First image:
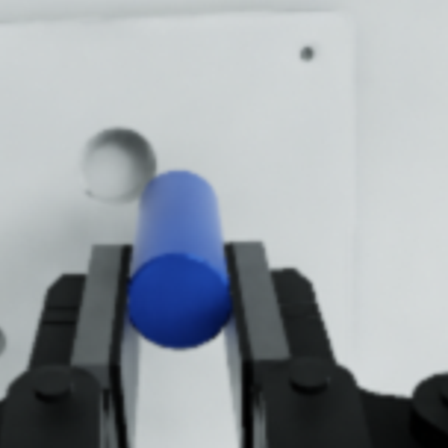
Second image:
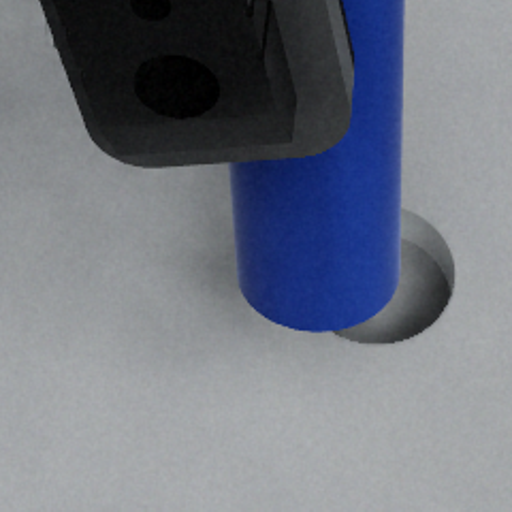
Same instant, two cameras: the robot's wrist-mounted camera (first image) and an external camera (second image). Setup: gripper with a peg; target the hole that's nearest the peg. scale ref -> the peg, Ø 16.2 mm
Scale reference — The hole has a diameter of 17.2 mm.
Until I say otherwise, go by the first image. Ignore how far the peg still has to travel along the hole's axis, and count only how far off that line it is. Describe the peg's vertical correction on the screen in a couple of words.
Move it up

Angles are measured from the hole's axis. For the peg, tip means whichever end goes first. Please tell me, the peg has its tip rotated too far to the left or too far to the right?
Too far to the right.

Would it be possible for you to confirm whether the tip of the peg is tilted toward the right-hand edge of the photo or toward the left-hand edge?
It is tilted toward the right-hand edge.

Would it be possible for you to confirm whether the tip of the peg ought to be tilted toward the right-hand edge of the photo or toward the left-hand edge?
It ought to be tilted toward the left-hand edge.

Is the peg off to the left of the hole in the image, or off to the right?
It's off to the right.

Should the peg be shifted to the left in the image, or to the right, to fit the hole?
It should be shifted to the left.
